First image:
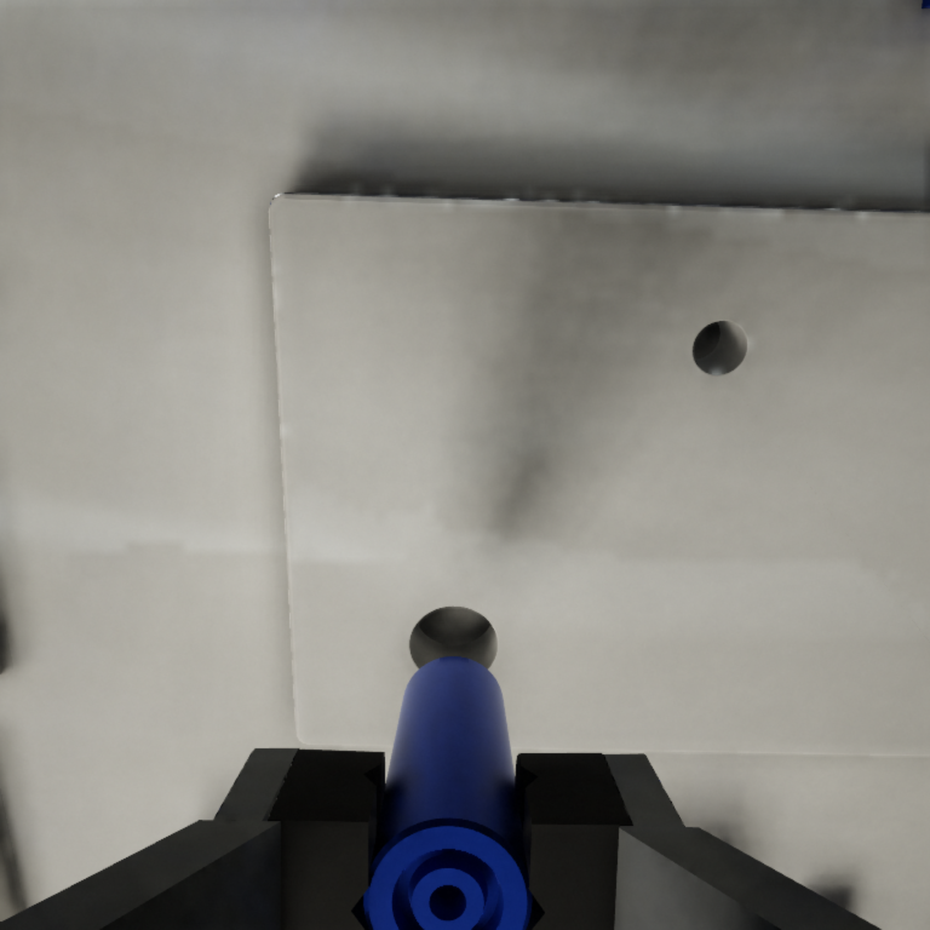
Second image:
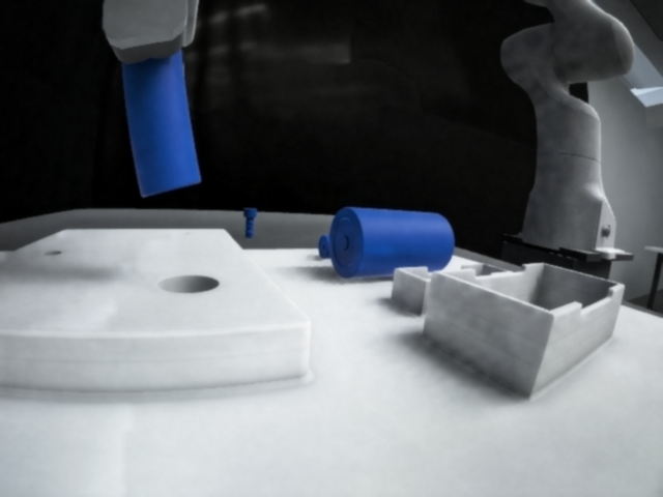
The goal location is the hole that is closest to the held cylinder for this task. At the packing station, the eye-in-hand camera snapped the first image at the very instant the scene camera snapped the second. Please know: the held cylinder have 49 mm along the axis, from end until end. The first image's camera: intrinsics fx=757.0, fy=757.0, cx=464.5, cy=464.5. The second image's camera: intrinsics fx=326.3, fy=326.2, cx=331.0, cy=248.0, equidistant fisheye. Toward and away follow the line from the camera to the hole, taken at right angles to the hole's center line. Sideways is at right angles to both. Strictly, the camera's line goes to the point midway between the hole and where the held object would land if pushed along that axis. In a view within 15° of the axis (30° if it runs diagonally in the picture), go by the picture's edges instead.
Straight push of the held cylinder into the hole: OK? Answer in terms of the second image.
No. Swing the held cylinder's back end 15° right, pivoting on its leading end. Move the held cylinder 4.5 mm right. Then push it straight in.
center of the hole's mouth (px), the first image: (453, 645)
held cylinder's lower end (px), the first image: (453, 704)
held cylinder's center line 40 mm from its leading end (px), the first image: (449, 847)
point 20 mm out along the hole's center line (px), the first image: (453, 711)
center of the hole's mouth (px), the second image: (188, 283)
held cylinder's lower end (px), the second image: (171, 189)
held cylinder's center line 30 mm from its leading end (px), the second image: (153, 78)
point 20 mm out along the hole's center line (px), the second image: (187, 207)
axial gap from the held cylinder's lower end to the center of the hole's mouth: 24.4 mm
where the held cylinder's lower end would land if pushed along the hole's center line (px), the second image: (171, 283)
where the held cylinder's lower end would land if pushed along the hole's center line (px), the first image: (454, 625)
